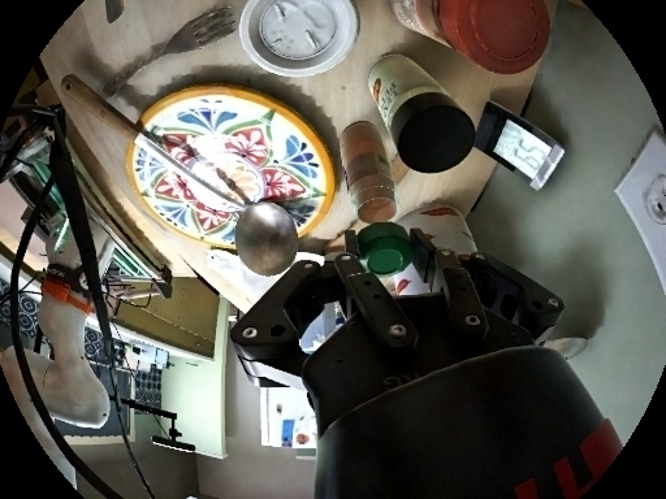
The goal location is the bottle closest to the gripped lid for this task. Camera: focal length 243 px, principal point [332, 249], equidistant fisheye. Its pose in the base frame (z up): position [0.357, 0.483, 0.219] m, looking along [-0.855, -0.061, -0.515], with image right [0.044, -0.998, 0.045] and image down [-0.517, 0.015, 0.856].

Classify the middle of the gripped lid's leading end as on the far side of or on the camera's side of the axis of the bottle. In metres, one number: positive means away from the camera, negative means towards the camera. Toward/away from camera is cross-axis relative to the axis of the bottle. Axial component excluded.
0.0023

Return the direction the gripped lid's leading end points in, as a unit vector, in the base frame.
[-0.27, -0.04, -0.96]

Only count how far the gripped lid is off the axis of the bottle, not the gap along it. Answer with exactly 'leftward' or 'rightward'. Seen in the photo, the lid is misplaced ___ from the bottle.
leftward

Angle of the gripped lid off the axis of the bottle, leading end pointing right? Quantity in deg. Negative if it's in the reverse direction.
-3

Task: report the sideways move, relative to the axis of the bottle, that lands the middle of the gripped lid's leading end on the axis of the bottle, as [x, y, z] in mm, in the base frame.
[2.7, -0.9, 0.0]

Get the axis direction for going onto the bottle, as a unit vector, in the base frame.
[0.00, 0.00, -1.00]

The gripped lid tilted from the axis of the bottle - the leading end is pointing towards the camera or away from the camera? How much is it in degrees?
Away, 16°

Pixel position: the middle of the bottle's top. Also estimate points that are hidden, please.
[377, 212]

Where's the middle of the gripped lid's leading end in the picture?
[381, 244]

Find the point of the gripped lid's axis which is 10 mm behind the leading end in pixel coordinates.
[383, 254]

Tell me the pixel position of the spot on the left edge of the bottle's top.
[354, 217]

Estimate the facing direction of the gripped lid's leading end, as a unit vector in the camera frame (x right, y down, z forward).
[-0.02, -0.68, 0.73]

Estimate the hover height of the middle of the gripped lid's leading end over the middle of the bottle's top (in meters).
0.0265 m

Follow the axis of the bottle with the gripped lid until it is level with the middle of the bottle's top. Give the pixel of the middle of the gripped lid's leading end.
[375, 215]

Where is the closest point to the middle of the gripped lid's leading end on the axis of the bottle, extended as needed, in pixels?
[383, 242]

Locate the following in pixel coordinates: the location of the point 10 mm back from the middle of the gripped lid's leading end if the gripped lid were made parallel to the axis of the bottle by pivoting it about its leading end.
[383, 257]

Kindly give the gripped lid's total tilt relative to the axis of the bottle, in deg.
16°
